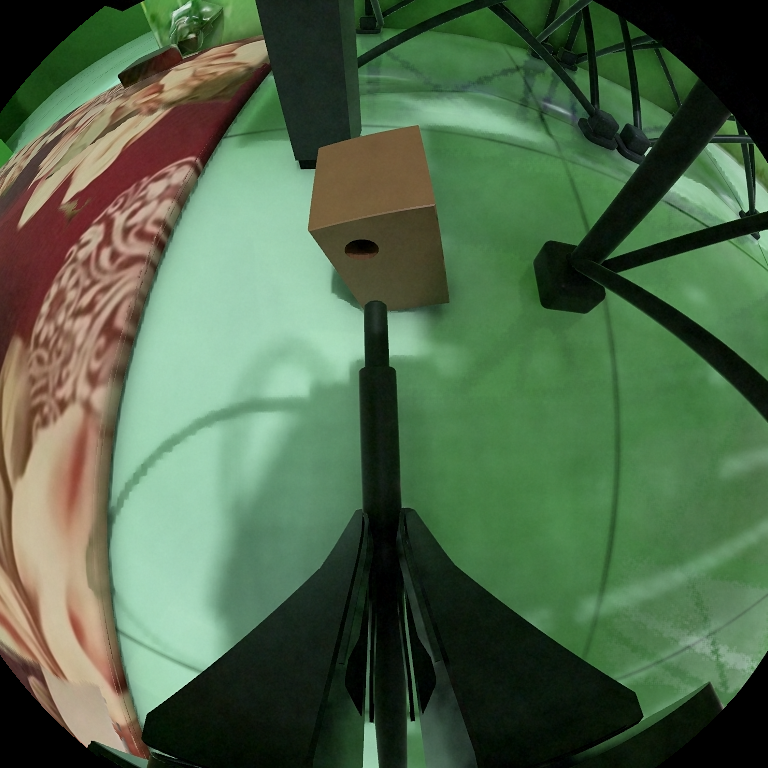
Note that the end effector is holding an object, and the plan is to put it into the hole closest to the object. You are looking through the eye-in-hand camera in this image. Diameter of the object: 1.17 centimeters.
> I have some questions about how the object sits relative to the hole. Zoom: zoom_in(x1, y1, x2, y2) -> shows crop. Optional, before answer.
zoom_in(260, 220, 490, 450)
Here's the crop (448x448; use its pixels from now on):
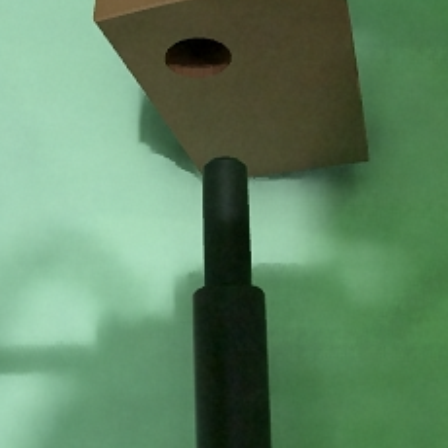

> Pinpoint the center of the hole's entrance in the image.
(198, 58)

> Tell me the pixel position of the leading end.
(224, 165)

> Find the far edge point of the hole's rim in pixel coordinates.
(198, 77)

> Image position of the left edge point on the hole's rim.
(164, 59)

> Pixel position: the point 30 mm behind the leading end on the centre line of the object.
(229, 337)

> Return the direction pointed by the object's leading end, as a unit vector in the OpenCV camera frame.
[-0.04, -0.97, 0.22]

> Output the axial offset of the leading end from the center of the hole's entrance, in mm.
25 mm

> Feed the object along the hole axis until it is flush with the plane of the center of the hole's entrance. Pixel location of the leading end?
(220, 51)

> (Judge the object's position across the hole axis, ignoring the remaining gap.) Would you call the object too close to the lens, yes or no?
Yes

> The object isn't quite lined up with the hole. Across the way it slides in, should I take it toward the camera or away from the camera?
away

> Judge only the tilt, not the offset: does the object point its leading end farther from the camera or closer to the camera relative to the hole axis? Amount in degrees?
Closer, 1 degree

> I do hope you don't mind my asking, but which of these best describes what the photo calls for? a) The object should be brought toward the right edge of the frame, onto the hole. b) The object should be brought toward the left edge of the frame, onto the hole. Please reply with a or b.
b
